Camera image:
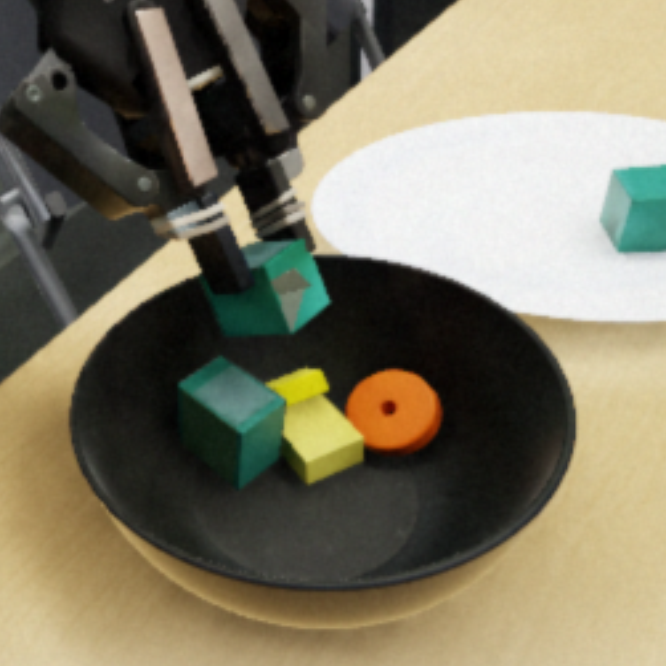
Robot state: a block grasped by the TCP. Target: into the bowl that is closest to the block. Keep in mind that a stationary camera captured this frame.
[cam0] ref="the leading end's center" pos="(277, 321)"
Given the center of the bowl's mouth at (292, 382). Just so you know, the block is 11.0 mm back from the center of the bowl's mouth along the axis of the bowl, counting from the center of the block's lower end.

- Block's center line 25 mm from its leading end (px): (254, 263)
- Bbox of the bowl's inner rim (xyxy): [76, 257, 564, 577]
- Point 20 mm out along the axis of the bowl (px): (290, 341)
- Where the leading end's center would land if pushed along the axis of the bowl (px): (278, 342)

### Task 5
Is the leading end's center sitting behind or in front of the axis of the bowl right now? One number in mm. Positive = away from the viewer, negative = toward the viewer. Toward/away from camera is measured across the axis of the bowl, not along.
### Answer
23.3

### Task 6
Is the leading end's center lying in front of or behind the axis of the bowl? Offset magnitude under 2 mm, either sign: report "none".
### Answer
Behind

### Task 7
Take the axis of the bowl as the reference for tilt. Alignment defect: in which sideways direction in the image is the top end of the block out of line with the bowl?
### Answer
Left

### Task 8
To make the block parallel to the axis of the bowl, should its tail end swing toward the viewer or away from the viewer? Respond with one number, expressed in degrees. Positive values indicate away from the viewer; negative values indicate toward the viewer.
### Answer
-18

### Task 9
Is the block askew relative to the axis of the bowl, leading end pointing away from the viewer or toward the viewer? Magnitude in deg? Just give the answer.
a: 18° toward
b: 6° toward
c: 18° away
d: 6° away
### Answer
a

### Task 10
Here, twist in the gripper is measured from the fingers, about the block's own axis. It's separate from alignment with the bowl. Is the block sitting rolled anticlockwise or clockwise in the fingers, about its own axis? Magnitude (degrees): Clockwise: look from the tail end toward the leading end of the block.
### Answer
Anticlockwise, 14°
